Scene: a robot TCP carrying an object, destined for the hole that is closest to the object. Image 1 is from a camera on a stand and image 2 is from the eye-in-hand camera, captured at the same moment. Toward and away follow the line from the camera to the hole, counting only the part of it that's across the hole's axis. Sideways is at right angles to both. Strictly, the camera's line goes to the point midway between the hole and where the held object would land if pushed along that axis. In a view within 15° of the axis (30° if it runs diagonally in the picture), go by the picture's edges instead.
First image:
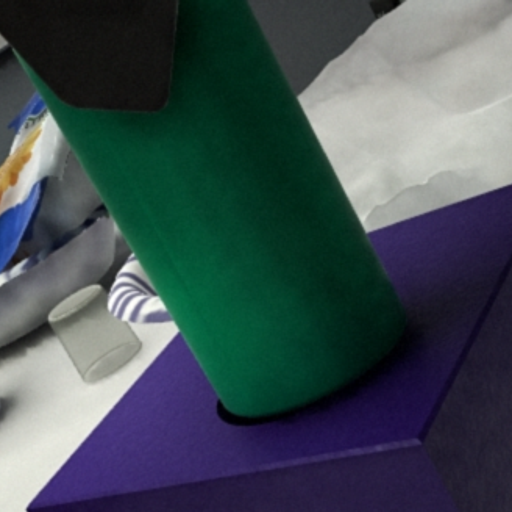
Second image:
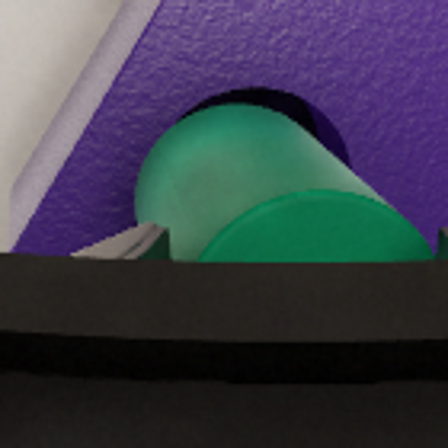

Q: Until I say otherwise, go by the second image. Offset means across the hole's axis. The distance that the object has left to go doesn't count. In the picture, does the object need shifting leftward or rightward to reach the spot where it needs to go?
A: It needs shifting rightward.

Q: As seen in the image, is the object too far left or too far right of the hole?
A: Too far left

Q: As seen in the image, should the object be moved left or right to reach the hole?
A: Right
